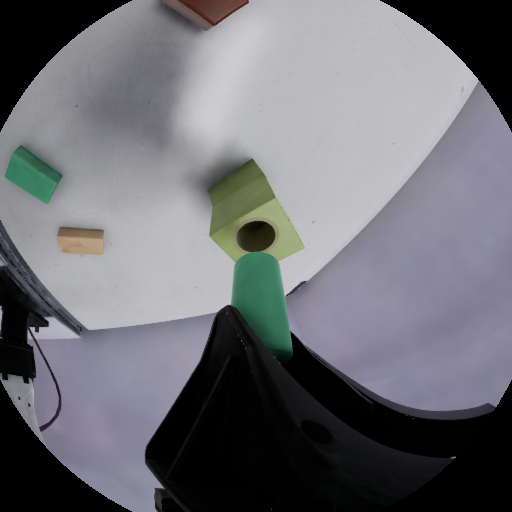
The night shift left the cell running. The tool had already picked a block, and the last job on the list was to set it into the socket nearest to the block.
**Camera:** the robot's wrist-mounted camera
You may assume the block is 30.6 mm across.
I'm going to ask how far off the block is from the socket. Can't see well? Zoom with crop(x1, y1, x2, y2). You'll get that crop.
crop(170, 180, 380, 390)
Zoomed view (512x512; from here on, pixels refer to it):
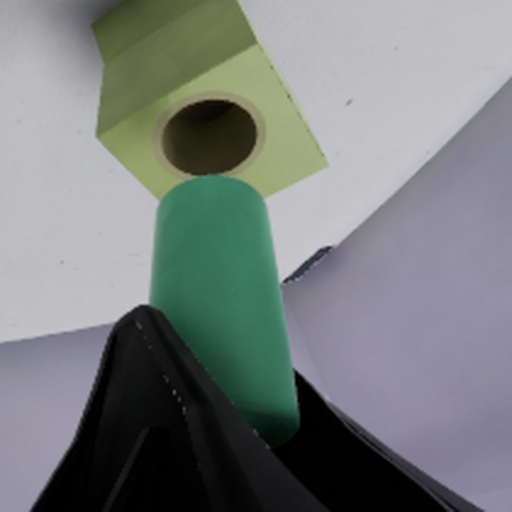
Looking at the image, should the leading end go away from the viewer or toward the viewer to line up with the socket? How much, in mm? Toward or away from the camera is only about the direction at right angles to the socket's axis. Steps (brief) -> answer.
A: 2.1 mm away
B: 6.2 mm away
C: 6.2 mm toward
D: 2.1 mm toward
Leading end at [211, 215], socket at [209, 140]
Gap along the axis ≈ 40.6 mm
Pushed straight in, it lands at [196, 127]
Its miss has a component of 14.6 px toward the viewer
Scale that way ≈ 2.35 px/mm
Offset = 14.6 / 2.35 = 6.2 mm
Final answer: B
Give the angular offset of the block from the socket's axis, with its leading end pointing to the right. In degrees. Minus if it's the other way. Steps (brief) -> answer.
Leading end at [211, 215]
30 mm back along its center line: [215, 306]
If it were straight, that would be at [227, 308]
The difference has a component of 11.5 px to the left
At about 4.37 px/mm, that's 11.5 / 4.37 = 2.6 mm
Its rear end leans asin(2.6 / 30) = 5° that way, so its leading end points to the right
Final answer: 5
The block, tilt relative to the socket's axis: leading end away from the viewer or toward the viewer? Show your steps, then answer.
Leading end at [211, 215]
30 mm back along its center line: [215, 306]
If it were straight, that would be at [227, 308]
The difference has a component of 4.3 px toward the viewer
At about 2.3 px/mm, that's 4.3 / 2.3 = 1.9 mm
Its rear end leans asin(1.9 / 30) = 4° that way, so its leading end points away from the viewer
Final answer: away
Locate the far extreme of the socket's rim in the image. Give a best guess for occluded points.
[216, 175]
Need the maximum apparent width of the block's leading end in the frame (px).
112 px
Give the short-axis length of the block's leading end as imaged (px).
80 px
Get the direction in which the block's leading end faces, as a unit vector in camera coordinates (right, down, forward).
[-0.02, -0.64, 0.77]
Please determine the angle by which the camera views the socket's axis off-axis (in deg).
38°
